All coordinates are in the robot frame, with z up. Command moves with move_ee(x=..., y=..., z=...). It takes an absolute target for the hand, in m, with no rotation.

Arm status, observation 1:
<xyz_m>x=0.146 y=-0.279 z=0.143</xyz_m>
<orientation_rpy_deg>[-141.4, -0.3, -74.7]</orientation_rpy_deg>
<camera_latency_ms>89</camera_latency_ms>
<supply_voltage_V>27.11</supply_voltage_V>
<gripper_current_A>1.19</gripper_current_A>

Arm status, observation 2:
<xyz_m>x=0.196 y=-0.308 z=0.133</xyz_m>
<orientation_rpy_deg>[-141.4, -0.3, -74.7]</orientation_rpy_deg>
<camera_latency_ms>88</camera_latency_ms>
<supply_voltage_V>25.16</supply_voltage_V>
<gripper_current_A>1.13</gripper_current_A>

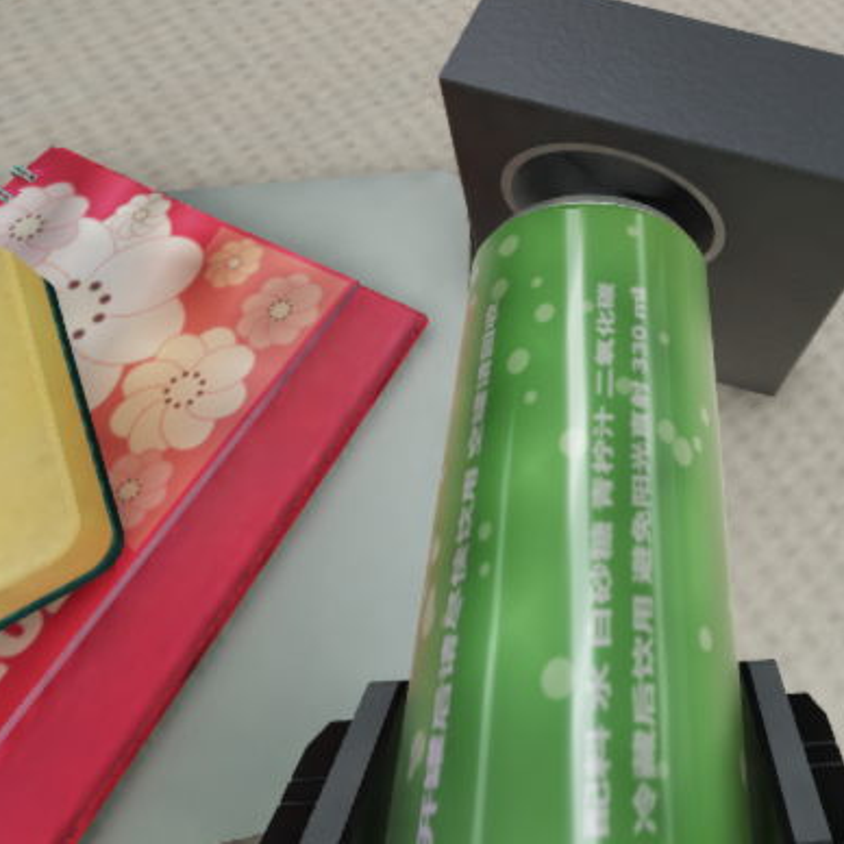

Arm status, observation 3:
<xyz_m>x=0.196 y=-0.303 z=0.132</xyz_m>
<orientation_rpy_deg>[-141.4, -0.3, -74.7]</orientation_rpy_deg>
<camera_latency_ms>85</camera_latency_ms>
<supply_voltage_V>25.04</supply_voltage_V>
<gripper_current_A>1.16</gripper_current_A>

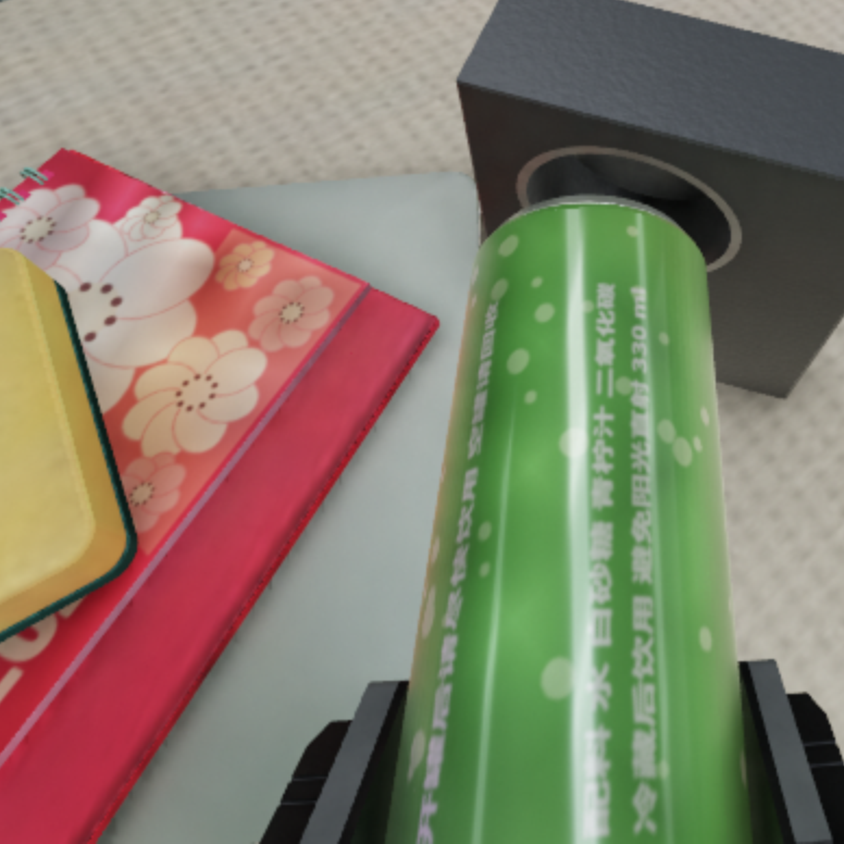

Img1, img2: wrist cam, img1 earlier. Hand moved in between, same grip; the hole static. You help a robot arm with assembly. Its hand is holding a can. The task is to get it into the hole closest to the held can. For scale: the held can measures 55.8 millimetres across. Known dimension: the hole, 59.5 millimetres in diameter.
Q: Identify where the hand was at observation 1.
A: x=0.146 y=-0.279 z=0.143
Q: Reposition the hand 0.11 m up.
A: move_ee(x=0.196, y=-0.303, z=0.242)
